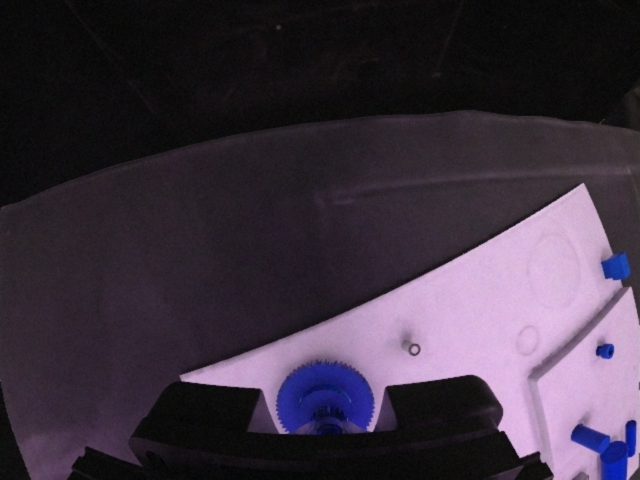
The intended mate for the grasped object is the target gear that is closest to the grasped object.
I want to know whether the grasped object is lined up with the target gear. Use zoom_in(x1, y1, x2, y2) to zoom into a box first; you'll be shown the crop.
zoom_in(270, 360, 390, 480)
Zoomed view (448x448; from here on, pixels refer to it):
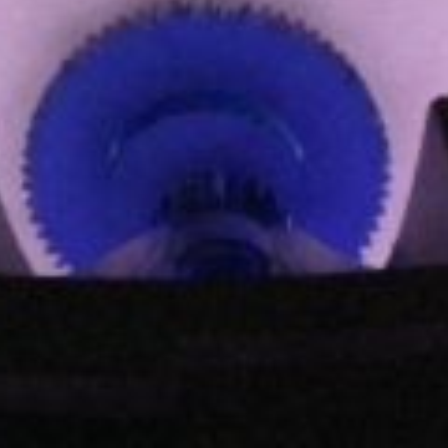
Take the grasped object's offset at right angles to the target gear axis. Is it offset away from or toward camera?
Away
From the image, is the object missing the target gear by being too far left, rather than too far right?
No
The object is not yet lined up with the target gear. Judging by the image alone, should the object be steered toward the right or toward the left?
Toward the left
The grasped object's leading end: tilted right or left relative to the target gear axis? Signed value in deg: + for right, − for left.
-1
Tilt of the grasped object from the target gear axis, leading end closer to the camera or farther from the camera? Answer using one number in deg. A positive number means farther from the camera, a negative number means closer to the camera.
-1
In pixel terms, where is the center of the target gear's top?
(206, 203)
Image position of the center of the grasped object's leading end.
(219, 227)
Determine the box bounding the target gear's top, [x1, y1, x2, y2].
[101, 107, 312, 292]
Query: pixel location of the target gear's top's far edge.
(207, 292)
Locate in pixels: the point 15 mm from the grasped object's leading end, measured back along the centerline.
(221, 268)
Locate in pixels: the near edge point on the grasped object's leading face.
(219, 166)
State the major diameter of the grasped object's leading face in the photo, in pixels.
140 px
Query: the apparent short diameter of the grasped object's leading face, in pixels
119 px
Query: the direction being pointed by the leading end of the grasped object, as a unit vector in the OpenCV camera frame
[0.01, 0.18, 0.98]
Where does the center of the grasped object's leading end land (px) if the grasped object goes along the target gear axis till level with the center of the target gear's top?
(219, 224)
